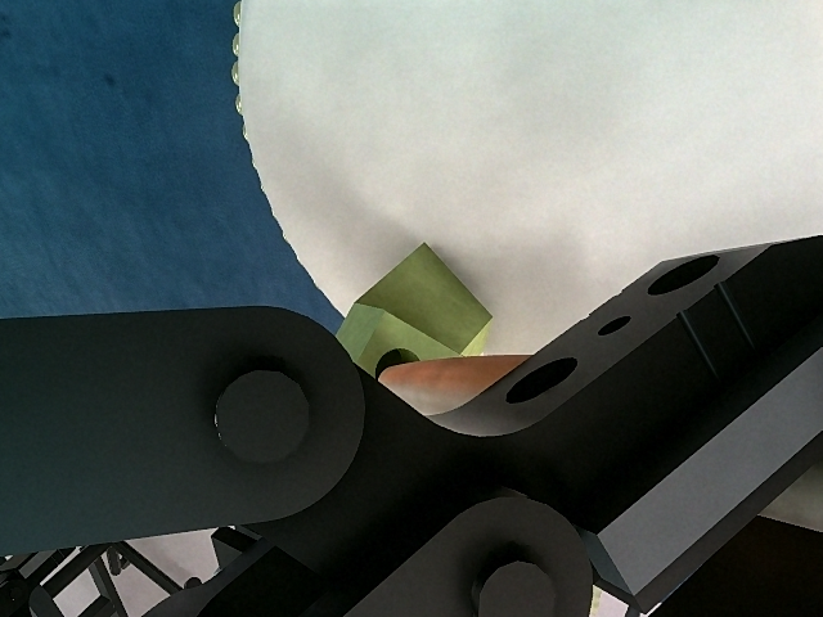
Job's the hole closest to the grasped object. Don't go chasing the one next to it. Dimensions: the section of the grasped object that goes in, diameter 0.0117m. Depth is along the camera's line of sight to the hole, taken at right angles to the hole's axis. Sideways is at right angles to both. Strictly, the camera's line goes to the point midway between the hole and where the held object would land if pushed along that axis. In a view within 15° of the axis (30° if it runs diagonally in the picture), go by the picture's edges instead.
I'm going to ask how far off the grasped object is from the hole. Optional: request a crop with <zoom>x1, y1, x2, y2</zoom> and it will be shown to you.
<zoom>320, 310, 450, 440</zoom>
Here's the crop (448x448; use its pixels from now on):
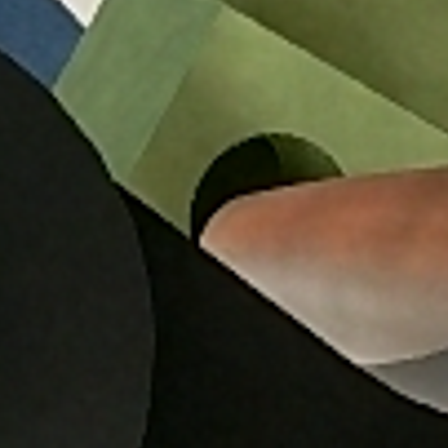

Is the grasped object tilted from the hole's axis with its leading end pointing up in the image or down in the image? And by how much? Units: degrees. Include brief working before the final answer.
Leading end at [252, 257]
20 mm back along its center line: [347, 270]
If it were straight, that would be at [340, 305]
The difference has a component of 34.4 px up in the image
At about 15.49 px/mm, that's 34.4 / 15.49 = 2.2 mm
Its rear end leans asin(2.2 / 20) = 6° that way, so its leading end points down in the image
So: 6 degrees down

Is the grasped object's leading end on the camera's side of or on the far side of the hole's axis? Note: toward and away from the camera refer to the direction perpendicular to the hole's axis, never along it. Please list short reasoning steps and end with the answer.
Leading end at [252, 257], hole at [272, 218]
Gap along the axis ≈ 2.4 mm
Pushed straight in, it lands at [243, 252]
Its miss has a component of 10.4 px towards the camera
Scale that way ≈ 13.0 px/mm
Offset = 10.4 / 13.0 = 0.8 mm
So: camera's side

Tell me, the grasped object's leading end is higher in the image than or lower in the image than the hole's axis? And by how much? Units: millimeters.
3.2 mm lower

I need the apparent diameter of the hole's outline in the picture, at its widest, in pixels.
172

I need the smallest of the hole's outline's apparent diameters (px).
161

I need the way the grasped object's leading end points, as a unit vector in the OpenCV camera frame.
[-0.33, 0.05, 0.94]

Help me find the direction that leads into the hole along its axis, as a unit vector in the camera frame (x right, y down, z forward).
[-0.31, -0.06, 0.95]

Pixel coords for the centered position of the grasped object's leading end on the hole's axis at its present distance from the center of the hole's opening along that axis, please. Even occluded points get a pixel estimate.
[282, 223]
